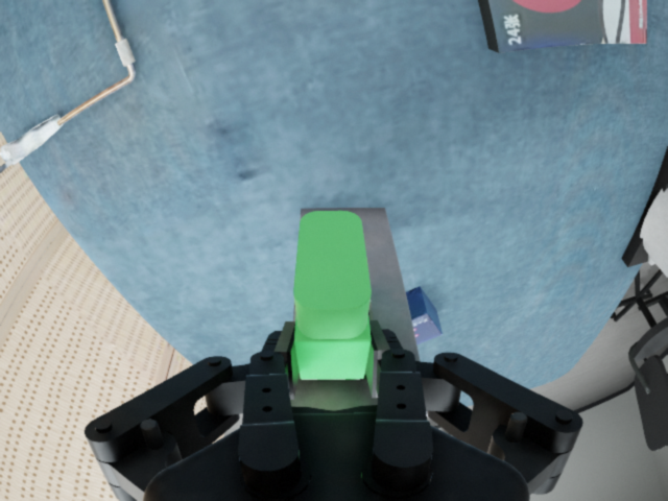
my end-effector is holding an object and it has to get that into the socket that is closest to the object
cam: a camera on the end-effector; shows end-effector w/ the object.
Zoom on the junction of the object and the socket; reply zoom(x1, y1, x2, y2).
zoom(220, 210, 470, 460)
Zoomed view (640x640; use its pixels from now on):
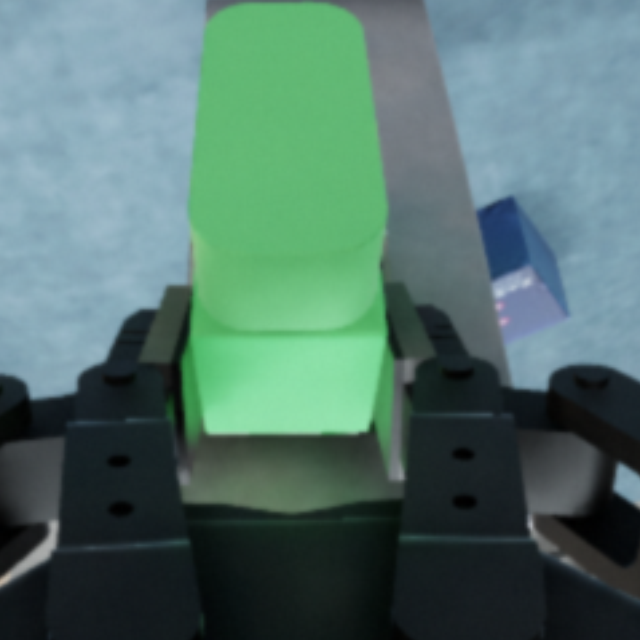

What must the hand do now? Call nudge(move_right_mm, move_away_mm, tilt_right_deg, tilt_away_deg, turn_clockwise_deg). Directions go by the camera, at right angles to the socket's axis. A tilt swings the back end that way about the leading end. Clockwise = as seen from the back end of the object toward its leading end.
nudge(7.8, 3.5, 0, -1, -1)

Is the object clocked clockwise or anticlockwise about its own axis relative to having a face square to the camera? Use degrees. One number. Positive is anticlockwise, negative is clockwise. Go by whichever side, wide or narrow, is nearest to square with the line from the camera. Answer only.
2

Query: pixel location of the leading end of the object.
(285,302)

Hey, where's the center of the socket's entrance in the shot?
(322,302)

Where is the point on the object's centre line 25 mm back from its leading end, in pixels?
(286,227)

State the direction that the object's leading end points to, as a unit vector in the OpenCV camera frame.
[-0.02, 0.74, 0.67]

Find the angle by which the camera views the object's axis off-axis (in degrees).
34

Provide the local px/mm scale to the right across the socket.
4.6

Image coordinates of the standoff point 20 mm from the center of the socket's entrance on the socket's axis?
(325,247)

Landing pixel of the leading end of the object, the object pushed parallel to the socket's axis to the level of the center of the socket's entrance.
(285,314)
